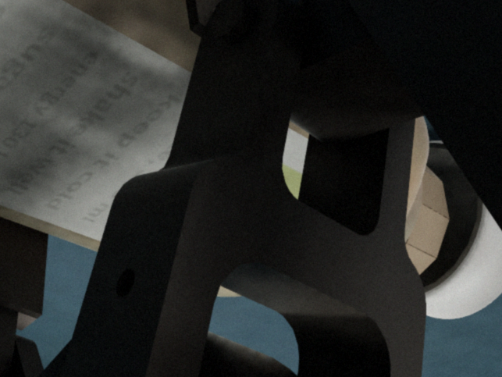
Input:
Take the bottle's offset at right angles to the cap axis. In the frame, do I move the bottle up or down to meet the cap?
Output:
up

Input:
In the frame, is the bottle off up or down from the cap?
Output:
down

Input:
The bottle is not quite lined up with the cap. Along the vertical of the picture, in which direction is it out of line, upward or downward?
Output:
Downward

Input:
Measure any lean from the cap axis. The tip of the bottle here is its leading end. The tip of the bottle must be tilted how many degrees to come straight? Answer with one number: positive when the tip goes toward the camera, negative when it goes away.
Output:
+11°

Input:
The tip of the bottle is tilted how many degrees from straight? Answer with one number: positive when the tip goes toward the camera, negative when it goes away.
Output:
-11°

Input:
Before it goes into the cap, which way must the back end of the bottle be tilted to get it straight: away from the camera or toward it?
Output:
The back end must be tilted 11° away from the camera.

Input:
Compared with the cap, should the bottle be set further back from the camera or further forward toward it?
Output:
Further forward
